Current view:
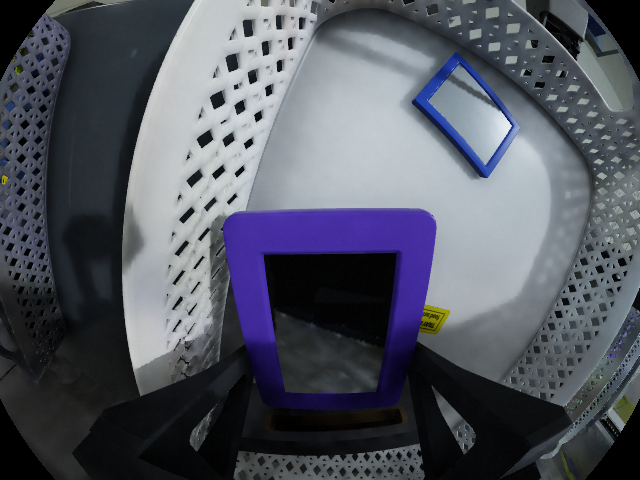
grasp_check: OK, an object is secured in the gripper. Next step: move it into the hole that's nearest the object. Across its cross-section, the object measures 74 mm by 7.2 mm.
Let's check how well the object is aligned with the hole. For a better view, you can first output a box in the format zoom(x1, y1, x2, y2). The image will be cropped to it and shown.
zoom(190, 140, 500, 450)
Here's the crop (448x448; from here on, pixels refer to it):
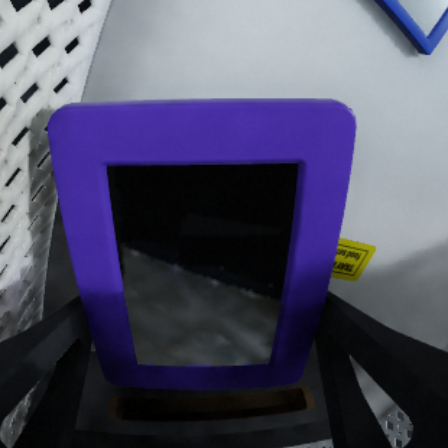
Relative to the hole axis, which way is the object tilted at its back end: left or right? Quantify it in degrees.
right, 1.1°
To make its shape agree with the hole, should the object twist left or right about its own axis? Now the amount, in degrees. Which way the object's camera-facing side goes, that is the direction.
right, 2.3°
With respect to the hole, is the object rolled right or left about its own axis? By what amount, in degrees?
left, 2.3°
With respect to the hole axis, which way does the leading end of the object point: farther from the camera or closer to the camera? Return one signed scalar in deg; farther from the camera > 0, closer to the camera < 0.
+1.1
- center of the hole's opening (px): (211, 408)
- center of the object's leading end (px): (203, 383)
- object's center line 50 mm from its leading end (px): (203, 291)
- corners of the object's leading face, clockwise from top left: (113, 372), (292, 371), (295, 385), (110, 386)
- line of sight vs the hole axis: 30.1°
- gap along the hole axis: 17.3 mm
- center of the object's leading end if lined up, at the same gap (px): (211, 387)
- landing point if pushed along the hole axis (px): (203, 405)
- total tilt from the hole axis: 1.6°
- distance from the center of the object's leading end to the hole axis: 3.6 mm
